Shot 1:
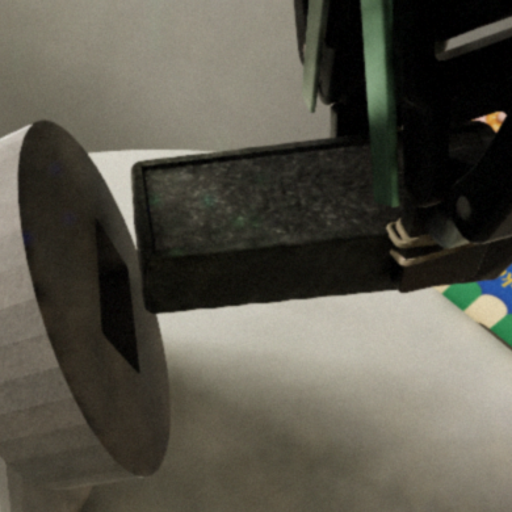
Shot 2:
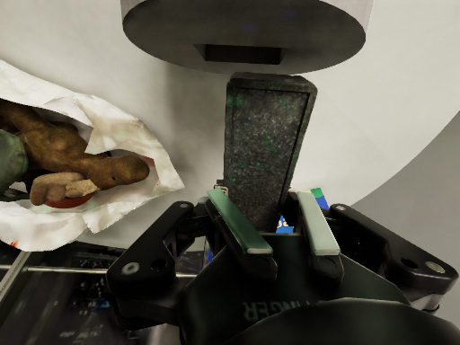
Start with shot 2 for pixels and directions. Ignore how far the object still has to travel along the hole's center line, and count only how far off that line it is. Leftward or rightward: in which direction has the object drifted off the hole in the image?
Rightward
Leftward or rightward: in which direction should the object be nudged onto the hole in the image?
Leftward
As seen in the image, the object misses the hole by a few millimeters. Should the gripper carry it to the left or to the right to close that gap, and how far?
To the left, 18 mm
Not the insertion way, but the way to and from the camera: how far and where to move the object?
5 mm farther from the camera
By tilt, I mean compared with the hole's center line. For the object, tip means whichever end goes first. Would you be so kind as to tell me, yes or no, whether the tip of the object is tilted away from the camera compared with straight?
No
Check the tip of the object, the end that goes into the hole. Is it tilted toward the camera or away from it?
Toward the camera
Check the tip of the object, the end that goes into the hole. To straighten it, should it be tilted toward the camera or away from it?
Away from it
